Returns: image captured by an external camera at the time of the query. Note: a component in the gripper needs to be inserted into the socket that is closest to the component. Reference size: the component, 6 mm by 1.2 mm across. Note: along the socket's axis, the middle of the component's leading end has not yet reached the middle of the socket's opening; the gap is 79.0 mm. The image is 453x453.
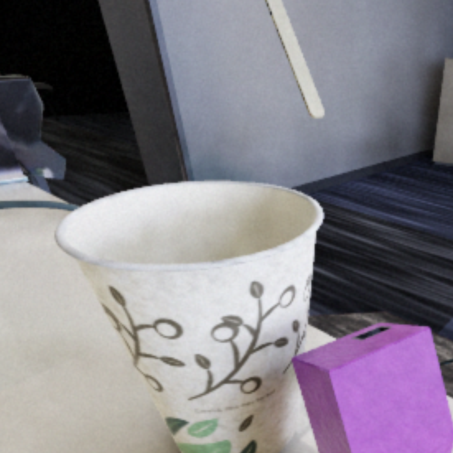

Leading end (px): (318, 117)
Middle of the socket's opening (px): (372, 332)
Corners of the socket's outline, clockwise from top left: (353, 337), (379, 327), (390, 328), (363, 339)
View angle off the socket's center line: 77°
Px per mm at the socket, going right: 2.7
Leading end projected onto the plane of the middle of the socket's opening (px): (374, 331)

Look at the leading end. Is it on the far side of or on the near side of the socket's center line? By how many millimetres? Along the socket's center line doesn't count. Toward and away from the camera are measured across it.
Hard to tell from this view: somewhere between 2.0 mm to the near side and 10.0 mm to the far side. A closer look or another angle would help.

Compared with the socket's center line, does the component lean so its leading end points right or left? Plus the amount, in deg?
6° right

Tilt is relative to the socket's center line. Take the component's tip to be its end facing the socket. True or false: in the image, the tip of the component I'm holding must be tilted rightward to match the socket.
False

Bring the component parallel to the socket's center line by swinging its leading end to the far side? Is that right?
Yes

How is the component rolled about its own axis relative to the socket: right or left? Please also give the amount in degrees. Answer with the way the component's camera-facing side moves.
Unclear from this view: probably between 24° left and 21° right. A closer look or another angle would help.

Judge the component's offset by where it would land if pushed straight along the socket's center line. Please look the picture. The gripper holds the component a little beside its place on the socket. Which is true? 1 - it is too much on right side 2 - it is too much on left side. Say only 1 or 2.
1

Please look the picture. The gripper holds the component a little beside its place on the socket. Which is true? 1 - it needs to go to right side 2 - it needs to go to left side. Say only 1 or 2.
2
